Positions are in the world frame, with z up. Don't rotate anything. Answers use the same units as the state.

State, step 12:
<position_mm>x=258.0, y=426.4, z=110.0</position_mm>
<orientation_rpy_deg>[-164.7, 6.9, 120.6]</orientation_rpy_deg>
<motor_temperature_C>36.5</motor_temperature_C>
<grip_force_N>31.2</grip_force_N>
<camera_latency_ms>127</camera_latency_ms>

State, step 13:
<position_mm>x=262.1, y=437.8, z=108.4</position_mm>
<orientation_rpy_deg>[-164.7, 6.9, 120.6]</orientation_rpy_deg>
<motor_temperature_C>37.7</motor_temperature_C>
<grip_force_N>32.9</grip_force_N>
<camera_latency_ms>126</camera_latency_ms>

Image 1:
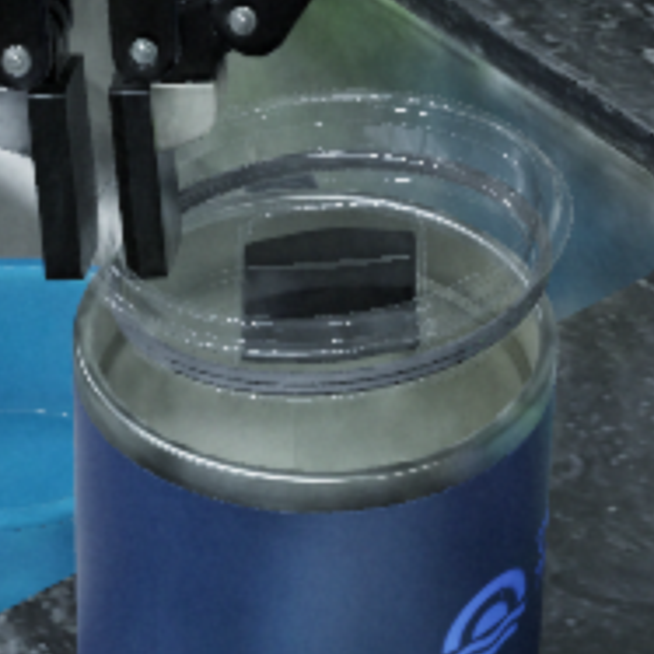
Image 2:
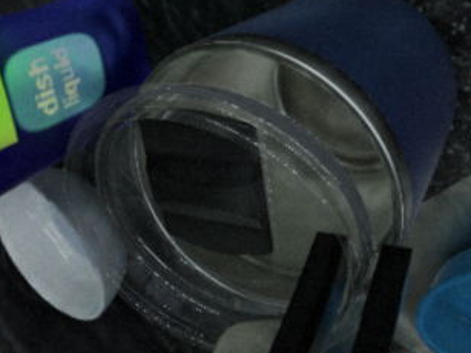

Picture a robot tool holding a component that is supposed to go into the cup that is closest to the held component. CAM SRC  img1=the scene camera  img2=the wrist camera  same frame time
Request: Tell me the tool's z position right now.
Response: 108.4 mm

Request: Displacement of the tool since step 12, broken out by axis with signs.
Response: x=4.1, y=11.4, z=-1.6
